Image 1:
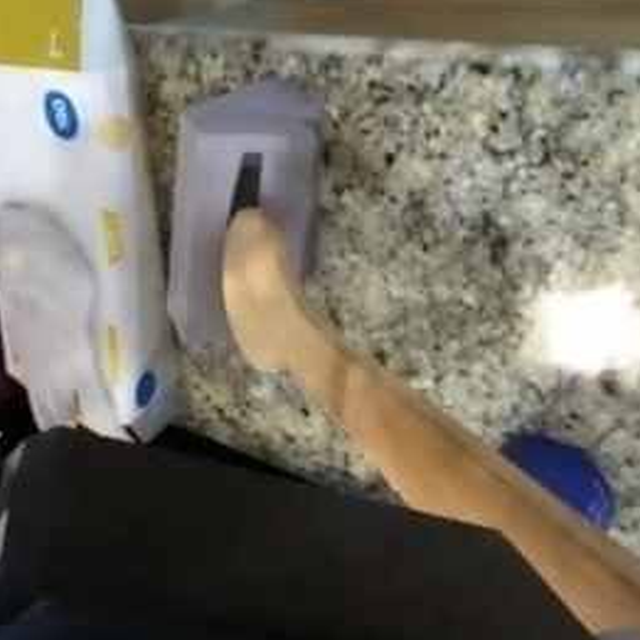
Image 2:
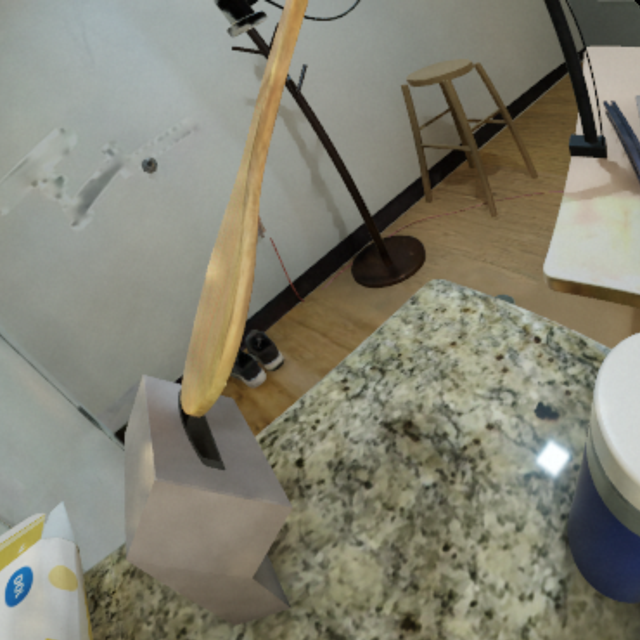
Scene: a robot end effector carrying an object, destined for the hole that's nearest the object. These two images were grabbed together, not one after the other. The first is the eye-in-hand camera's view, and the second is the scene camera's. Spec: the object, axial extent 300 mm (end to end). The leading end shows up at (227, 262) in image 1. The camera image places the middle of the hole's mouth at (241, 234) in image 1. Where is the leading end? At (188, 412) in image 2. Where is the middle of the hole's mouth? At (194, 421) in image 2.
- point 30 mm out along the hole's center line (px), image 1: (260, 260)
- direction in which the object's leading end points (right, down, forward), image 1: [-0.33, -0.21, 0.92]
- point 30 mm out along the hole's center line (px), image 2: (216, 361)
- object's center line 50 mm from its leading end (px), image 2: (220, 298)
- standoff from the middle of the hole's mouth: 8.0 mm
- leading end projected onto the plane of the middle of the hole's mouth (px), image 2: (182, 428)
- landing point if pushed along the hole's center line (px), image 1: (223, 255)

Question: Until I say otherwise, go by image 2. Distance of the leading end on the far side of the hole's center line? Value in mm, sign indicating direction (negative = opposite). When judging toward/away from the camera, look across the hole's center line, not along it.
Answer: -11.9

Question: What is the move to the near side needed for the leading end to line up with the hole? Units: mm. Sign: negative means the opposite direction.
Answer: -11.9

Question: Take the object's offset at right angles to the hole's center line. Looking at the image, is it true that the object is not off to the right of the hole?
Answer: Yes

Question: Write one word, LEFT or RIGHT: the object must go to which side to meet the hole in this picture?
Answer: RIGHT

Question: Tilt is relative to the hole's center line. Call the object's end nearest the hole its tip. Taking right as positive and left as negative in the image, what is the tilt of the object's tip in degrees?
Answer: 4°

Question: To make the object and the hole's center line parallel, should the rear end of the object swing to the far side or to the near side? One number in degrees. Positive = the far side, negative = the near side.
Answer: -8

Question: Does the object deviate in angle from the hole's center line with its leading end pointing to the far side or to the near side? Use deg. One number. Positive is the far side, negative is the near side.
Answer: -8

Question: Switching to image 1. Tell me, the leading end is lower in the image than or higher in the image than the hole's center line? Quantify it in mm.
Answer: lower, 9.3 mm

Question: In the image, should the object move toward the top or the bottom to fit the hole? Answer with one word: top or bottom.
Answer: top
